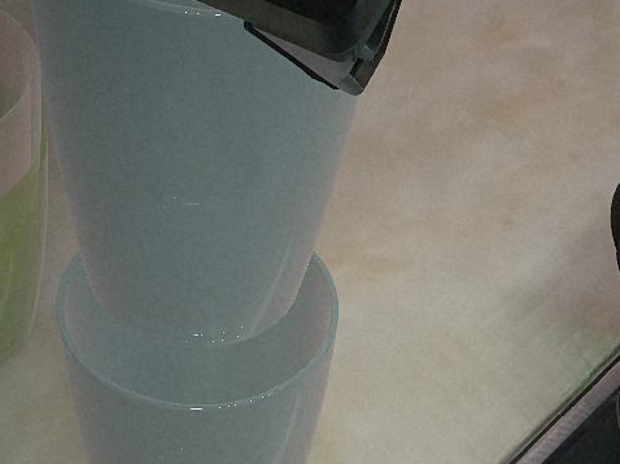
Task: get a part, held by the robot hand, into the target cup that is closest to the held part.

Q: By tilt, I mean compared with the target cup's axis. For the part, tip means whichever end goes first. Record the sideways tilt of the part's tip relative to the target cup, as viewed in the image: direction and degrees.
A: Left, 2°
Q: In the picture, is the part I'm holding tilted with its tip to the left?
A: Yes
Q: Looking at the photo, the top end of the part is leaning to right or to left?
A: right
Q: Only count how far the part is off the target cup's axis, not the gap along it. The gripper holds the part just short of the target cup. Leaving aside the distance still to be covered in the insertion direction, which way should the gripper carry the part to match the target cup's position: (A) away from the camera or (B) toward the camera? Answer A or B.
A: A
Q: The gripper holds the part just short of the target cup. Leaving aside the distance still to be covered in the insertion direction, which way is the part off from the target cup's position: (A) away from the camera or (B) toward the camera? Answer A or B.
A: B
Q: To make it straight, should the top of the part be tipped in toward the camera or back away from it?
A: It should be tipped 2 degrees in toward the camera.
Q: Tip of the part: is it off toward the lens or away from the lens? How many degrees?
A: Toward the lens, 2°
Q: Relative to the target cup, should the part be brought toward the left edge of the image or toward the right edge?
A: It should be brought toward the right edge.
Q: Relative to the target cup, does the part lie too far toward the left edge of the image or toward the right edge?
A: It lies too far toward the left edge.
